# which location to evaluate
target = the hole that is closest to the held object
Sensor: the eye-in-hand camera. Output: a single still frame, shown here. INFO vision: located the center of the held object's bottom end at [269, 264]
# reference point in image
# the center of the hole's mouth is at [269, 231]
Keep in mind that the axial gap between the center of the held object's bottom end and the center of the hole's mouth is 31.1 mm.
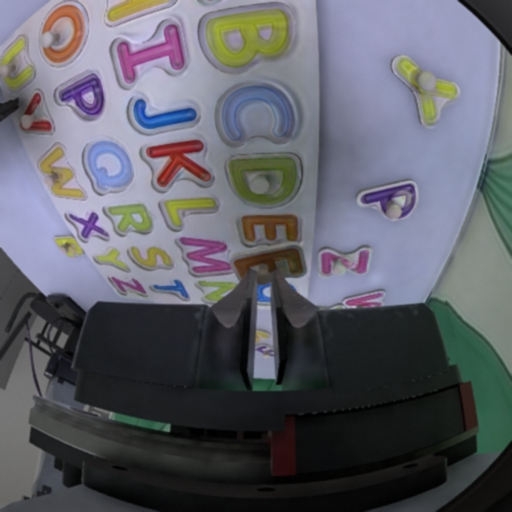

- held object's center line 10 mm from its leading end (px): [269, 276]
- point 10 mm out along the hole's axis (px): [268, 241]
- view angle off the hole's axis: 41 deg
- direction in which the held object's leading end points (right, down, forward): [0.01, -0.73, 0.69]
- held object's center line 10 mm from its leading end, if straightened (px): [268, 276]

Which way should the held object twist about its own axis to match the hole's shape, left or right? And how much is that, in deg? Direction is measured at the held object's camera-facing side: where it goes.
right, 9 deg

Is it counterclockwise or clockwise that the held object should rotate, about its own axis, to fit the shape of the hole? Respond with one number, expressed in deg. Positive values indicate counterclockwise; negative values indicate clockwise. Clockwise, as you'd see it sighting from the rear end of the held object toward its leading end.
-9

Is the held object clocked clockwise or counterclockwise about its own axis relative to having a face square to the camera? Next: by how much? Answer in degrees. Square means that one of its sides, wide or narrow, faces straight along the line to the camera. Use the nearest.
counterclockwise, 13 deg

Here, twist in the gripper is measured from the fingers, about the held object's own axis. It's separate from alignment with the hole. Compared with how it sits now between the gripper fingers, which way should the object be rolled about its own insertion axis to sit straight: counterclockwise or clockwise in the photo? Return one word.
clockwise

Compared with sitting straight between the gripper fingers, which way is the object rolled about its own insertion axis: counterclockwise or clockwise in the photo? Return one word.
counterclockwise

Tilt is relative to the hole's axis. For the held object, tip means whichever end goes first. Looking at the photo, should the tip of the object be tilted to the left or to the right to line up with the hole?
To the right.

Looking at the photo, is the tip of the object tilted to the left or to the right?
To the left.

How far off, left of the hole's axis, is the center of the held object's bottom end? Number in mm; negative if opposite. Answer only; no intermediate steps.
-1.9

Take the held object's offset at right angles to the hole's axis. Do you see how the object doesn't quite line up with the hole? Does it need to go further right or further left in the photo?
It needs to go further left.

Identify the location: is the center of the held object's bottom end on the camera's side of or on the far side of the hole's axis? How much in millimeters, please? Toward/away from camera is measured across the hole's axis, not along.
camera's side, 0.6 mm
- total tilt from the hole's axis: 6 deg
